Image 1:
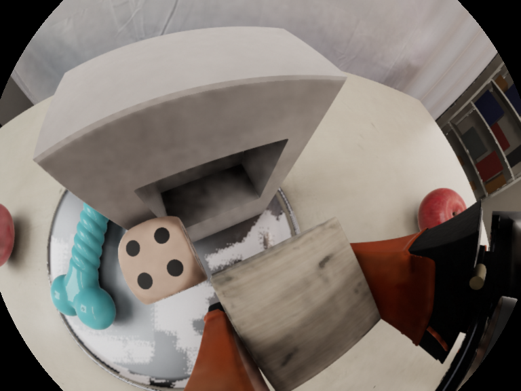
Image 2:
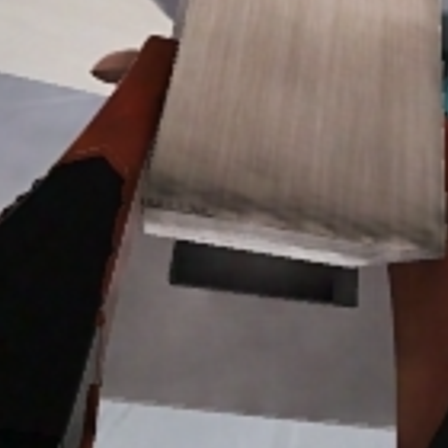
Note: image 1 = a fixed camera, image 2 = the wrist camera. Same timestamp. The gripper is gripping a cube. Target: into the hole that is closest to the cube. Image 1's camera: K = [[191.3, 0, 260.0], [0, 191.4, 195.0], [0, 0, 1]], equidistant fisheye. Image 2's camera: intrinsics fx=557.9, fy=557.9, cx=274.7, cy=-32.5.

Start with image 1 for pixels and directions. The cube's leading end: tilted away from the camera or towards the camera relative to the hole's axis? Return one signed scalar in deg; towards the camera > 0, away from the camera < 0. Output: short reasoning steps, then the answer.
If it were straight, the cube would be seen about 89° from end-on
It's seen about 92° from end-on
Its back end leans 92 - 89 = 3° away from the camera, so its leading end points towards the camera
Answer: 3
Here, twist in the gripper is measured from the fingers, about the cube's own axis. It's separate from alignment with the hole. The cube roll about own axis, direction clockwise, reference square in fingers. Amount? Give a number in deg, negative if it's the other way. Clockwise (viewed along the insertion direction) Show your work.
Across its leading end, its midline runs from (210, 275) to (306, 229)
Square in the fingers, that would run from (210, 275) to (307, 229)
So it's rolled about 1° clockwise
Answer: 1
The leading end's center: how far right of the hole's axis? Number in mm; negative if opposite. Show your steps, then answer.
Leading end at (262, 252), hole at (216, 195)
Gap along the axis ≈ 28.0 mm
Pushed straight in, it lands at (234, 196)
Its miss has a component of 15.8 px right
Scale that way ≈ 2.32 px/mm
Offset = 15.8 / 2.32 = 6.8 mm
Answer: 6.8
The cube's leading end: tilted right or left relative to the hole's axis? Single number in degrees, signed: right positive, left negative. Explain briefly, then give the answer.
Leading end at (262, 252)
30 mm back along its center line: (292, 311)
If it were straight, that would be at (294, 311)
The difference has a component of 1.7 px left
At about 2.33 px/mm, that's 1.7 / 2.33 = 0.7 mm
Its back end leans asin(0.7 / 30) = 1° that way, so its leading end points right
Answer: 1
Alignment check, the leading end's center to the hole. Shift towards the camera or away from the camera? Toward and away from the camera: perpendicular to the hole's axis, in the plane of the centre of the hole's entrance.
Towards
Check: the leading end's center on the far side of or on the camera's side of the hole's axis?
Far side
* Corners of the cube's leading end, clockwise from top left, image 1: (210, 274), (287, 238), (336, 215), (208, 279)
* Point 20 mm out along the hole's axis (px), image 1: (237, 240)
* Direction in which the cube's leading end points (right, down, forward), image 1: [-0.43, -0.87, 0.24]
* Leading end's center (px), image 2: (264, 141)
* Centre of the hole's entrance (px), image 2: (275, 192)
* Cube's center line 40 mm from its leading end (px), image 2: (303, 92)
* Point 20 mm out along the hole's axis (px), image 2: (289, 184)
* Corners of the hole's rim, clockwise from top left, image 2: (202, 89), (364, 115), (357, 308), (167, 284)
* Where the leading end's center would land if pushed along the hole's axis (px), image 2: (249, 158)
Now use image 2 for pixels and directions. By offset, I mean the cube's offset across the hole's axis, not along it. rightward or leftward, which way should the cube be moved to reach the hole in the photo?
rightward
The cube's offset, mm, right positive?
-7.6 mm
